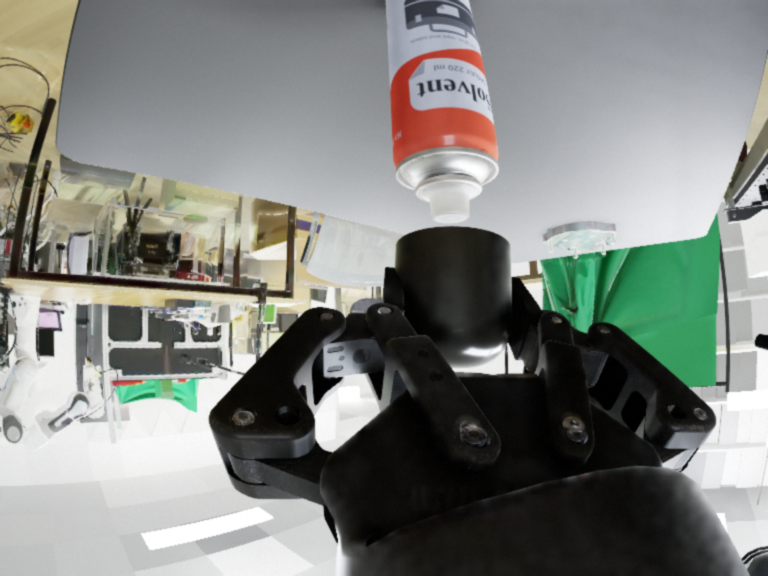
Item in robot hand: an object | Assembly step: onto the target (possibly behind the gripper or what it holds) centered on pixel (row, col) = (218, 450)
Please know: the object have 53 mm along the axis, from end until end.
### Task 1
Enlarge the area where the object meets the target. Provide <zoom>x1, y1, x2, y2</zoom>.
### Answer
<zoom>320, 160, 560, 400</zoom>
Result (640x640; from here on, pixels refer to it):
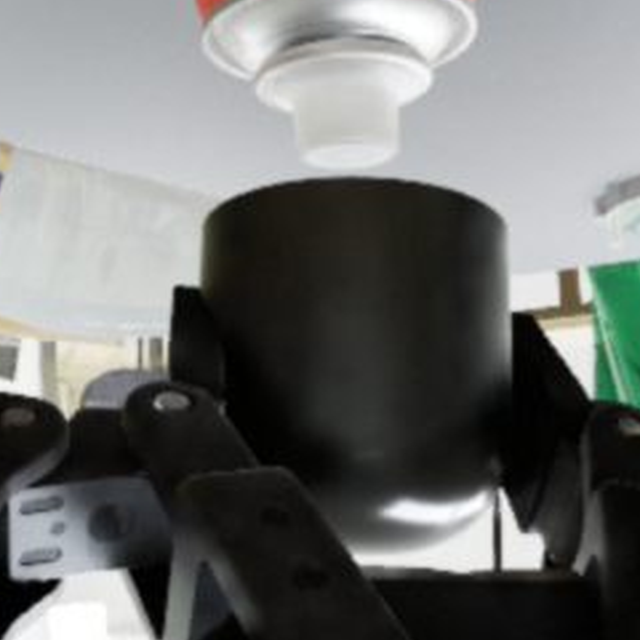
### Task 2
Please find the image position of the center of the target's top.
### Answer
(348, 156)
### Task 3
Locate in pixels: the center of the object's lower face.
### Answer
(355, 236)
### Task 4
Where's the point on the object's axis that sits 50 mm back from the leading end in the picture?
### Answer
(348, 534)
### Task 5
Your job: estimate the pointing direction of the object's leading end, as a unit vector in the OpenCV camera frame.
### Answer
[0.06, -0.97, 0.23]
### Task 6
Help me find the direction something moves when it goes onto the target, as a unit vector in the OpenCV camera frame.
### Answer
[-0.03, -0.99, 0.11]
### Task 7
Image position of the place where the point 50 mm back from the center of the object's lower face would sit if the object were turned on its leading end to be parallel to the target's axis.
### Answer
(368, 534)
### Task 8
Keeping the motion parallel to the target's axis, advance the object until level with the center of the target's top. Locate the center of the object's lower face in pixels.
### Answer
(349, 150)
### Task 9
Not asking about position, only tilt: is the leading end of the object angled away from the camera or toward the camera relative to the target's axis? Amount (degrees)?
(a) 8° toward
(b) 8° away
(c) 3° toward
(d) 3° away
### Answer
b
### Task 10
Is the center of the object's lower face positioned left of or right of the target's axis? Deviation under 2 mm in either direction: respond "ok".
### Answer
ok
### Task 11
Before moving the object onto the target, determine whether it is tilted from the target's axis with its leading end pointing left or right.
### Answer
right
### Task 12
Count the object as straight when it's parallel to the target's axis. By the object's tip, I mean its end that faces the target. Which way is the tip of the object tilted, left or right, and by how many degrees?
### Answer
Right, 4 degrees
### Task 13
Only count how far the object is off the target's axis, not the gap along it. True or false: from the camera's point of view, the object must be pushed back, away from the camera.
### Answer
True
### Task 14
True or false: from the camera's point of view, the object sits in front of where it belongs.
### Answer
True
